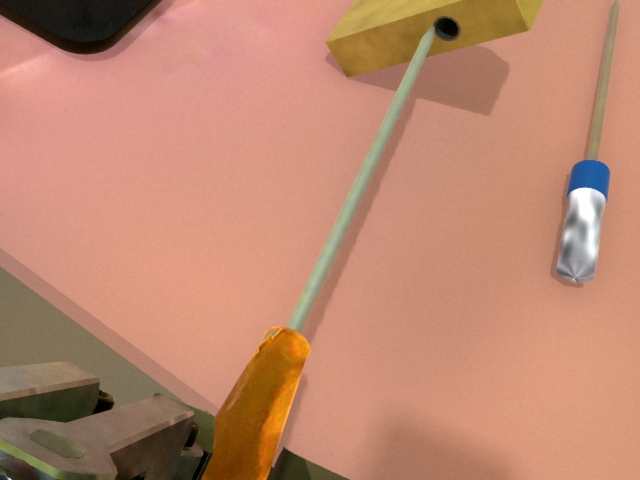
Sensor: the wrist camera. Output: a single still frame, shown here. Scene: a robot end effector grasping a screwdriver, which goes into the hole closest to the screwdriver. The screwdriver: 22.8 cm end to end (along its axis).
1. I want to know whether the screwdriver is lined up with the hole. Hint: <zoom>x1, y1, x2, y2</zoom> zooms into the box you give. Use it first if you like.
<zoom>410, 0, 510, 100</zoom>
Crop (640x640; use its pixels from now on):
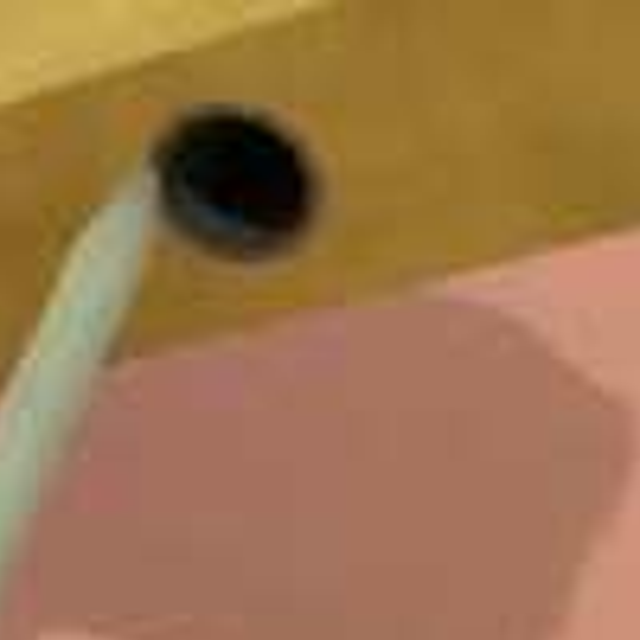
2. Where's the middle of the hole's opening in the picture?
x=234, y=184
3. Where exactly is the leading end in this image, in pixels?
x=146, y=180
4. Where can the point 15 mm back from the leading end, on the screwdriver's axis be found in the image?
x=74, y=336
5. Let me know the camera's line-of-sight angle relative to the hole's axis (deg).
38.3
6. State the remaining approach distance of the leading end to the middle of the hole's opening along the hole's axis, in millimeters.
3.6 mm
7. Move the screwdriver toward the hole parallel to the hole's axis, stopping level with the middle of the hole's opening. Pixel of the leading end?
x=167, y=145
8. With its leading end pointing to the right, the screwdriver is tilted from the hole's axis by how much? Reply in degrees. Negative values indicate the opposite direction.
-3.4
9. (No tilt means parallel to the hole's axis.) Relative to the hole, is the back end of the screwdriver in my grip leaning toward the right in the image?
Yes
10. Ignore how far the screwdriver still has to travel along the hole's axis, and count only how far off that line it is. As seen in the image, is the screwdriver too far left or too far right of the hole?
Too far left
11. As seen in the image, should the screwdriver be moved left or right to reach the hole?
Right
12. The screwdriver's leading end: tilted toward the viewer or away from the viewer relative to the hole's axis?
Away
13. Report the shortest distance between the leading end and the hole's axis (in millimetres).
4.5
